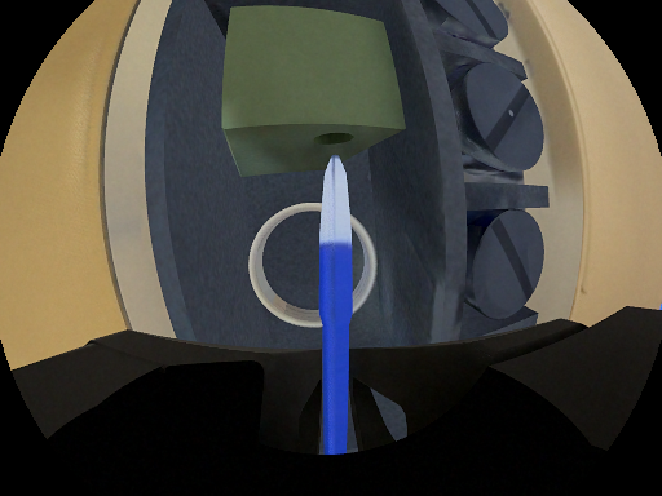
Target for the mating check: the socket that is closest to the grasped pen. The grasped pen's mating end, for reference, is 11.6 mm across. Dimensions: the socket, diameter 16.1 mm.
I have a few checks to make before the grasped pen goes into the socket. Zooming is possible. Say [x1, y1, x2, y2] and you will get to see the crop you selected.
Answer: [250, 100, 420, 270]
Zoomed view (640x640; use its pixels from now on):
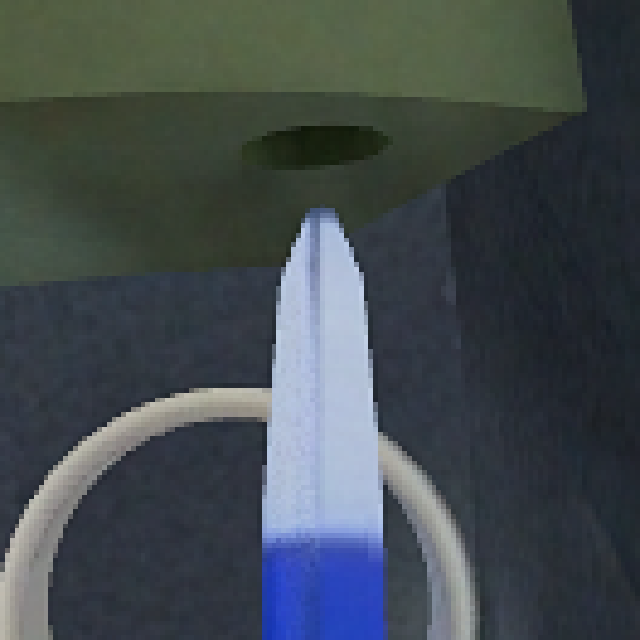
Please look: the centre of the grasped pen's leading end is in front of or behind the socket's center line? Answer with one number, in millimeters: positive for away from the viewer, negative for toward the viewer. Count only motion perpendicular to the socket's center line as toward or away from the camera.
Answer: +2.6
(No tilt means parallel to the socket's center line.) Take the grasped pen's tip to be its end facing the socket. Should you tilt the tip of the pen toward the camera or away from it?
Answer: toward
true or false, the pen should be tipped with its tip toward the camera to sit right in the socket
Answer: true
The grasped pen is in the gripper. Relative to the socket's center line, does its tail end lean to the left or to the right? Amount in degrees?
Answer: Left, 4°
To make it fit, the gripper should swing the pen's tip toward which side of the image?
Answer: Left
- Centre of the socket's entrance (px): [314, 148]
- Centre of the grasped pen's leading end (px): [321, 214]
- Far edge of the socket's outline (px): [316, 167]
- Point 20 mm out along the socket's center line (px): [332, 334]
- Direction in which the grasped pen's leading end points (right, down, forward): [0.00, -0.99, 0.11]
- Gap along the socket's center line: 6.7 mm
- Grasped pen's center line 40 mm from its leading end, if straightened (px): [354, 585]
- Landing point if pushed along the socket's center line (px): [315, 154]
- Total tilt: 17°
